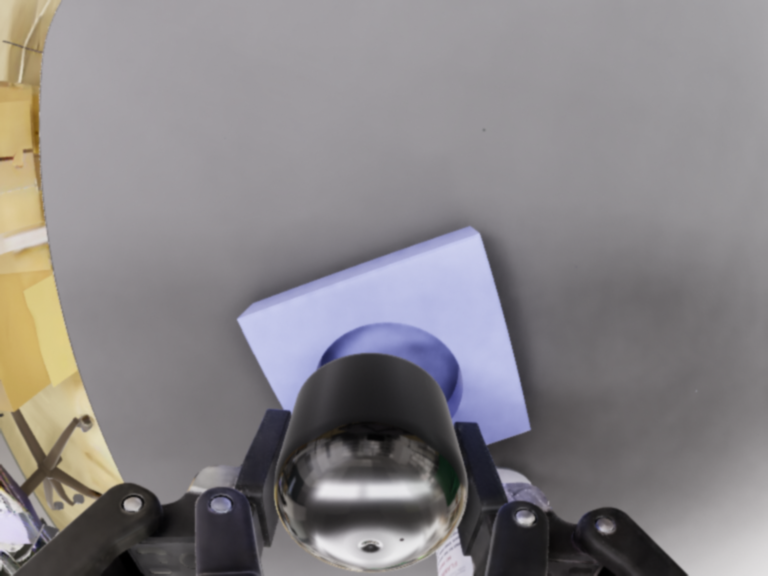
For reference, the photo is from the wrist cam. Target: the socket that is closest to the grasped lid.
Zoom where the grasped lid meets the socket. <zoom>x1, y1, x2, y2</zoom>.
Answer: <zoom>280, 170, 630, 520</zoom>
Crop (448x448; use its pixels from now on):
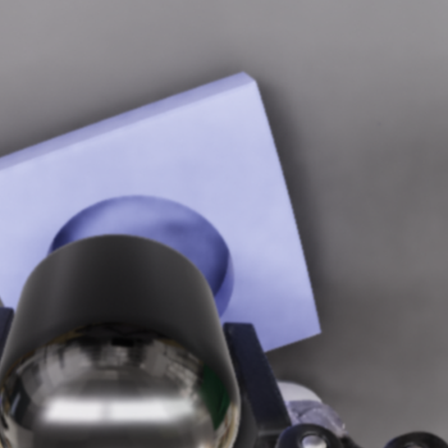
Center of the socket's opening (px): [138, 283]
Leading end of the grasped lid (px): [116, 321]
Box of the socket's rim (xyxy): [44, 195, 234, 355]
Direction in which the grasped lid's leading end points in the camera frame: [-0.02, -0.29, 0.96]
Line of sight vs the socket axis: 32.1 degrees
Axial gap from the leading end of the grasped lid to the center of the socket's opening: 12.4 mm
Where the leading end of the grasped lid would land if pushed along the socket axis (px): [119, 295]
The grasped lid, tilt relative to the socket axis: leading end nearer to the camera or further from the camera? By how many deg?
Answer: Further, 0.2 degrees
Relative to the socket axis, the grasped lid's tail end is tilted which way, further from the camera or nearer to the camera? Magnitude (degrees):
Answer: Nearer, 0.2 degrees
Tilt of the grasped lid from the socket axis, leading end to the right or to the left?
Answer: Left
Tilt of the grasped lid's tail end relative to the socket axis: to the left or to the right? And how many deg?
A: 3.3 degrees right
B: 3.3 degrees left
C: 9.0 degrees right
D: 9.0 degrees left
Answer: A
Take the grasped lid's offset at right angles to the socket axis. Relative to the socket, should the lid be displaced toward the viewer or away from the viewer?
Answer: Toward the viewer
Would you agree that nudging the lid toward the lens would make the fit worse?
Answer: No
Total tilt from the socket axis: 3.4 degrees
